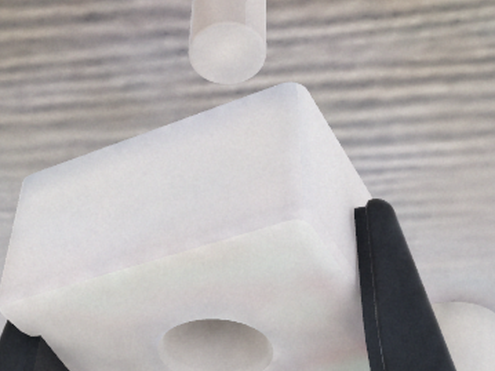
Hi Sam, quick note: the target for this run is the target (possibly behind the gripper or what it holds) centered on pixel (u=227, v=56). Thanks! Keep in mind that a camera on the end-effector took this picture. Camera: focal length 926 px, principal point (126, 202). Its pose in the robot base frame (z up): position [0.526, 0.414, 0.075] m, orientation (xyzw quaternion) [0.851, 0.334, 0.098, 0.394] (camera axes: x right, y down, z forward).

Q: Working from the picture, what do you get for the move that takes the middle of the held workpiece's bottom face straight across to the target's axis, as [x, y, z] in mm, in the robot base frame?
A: [-3.4, 4.1, 0.0]

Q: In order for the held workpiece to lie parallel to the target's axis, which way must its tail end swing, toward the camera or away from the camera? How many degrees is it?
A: 1° toward

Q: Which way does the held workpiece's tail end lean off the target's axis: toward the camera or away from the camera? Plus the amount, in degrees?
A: 1° away

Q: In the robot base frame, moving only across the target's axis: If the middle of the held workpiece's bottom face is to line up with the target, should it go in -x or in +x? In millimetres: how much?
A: 3 mm -x

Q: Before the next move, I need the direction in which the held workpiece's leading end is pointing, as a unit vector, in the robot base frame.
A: [-0.02, 0.00, -1.00]

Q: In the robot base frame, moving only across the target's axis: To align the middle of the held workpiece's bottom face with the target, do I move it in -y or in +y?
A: +y

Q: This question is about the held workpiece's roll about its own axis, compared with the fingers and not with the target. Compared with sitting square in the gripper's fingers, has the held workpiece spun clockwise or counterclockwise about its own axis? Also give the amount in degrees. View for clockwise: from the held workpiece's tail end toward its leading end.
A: 9° counterclockwise

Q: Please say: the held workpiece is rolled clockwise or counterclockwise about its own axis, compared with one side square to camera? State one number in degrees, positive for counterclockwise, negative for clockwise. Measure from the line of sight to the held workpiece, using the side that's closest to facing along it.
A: 28

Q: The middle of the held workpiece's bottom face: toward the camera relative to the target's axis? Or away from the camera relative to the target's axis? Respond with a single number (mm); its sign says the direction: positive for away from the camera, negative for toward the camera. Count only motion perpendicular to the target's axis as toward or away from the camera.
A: 5

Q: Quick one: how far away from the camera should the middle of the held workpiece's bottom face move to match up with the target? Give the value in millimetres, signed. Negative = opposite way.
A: -5
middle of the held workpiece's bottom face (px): (218, 220)
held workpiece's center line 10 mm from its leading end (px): (216, 301)
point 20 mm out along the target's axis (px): (222, 186)
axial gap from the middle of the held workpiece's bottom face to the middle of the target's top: 20 mm
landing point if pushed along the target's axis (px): (223, 92)
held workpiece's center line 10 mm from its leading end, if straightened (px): (215, 300)
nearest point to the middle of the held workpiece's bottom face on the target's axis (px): (222, 184)
